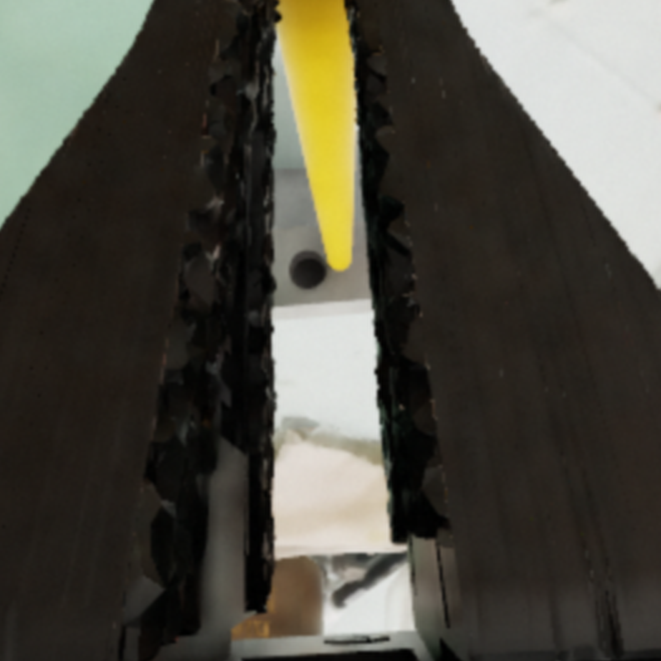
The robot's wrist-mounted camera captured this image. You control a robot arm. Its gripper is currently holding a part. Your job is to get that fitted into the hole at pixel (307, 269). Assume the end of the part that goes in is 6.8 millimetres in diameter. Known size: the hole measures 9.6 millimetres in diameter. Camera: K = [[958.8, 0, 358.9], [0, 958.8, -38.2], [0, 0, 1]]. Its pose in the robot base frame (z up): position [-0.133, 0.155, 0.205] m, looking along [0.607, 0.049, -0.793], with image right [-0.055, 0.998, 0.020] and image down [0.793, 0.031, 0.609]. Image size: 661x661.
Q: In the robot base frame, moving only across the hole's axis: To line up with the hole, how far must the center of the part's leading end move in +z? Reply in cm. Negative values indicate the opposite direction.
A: +0.23
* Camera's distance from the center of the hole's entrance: 25.7 cm
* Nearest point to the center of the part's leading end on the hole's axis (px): (307,268)
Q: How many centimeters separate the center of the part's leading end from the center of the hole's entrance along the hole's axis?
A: Hard to tell when looking along the axis: roughly 0.00 to 1.40 cm. A side view would help.
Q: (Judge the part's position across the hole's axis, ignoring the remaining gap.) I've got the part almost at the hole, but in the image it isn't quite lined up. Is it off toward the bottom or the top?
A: top
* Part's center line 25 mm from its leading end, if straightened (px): (339,241)
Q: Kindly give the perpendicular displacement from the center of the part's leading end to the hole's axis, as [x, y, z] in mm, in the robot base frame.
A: [1.6, -8.1, 2.3]
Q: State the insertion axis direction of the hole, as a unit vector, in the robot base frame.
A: [0.89, 0.04, -0.46]
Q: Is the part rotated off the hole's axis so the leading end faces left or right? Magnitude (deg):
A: 1.4° right
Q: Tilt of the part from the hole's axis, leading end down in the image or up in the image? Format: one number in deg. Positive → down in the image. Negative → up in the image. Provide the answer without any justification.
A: +6.2
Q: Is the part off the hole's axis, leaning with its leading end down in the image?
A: Yes
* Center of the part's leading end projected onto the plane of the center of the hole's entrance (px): (339,258)
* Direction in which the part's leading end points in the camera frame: [0.01, 0.52, 0.85]
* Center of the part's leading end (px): (339,257)
